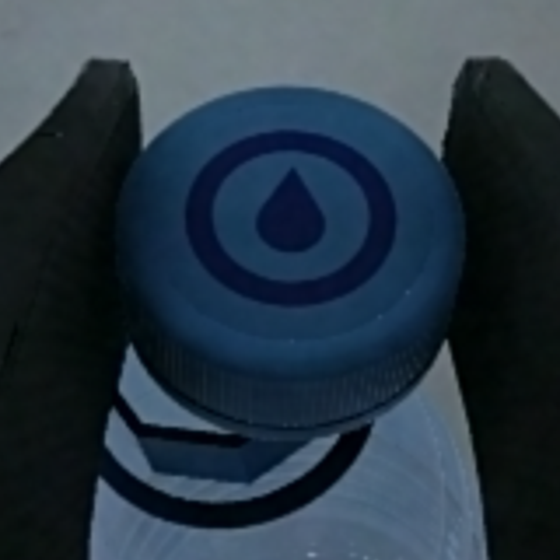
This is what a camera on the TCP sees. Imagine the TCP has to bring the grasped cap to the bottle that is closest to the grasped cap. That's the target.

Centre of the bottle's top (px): [207, 330]
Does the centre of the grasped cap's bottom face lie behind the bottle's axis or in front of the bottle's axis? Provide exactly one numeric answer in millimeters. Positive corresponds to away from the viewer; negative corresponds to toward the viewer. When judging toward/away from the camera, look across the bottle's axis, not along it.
+0.5
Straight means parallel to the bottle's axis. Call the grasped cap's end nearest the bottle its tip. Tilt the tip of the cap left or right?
Right
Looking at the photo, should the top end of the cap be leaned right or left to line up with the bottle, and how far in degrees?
Left, 6°
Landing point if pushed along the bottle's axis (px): [289, 307]
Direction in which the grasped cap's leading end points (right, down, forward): [-0.04, 0.70, 0.71]
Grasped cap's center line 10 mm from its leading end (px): [289, 234]
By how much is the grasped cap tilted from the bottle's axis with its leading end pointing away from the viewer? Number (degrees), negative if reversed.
+2
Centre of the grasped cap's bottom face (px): [286, 290]
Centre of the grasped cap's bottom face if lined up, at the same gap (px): [202, 314]
